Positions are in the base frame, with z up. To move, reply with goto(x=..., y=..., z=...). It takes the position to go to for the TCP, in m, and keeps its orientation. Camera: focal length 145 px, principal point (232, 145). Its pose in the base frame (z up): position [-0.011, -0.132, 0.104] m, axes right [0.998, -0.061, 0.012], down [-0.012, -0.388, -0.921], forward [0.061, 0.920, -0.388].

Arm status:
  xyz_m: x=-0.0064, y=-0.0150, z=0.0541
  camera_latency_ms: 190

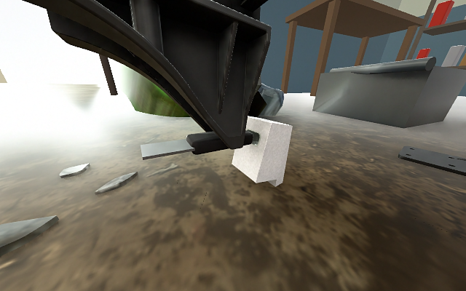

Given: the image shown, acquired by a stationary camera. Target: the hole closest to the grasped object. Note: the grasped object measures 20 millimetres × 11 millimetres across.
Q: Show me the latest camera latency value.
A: 190 ms
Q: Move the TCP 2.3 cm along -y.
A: goto(x=-0.0064, y=-0.0380, z=0.0541)
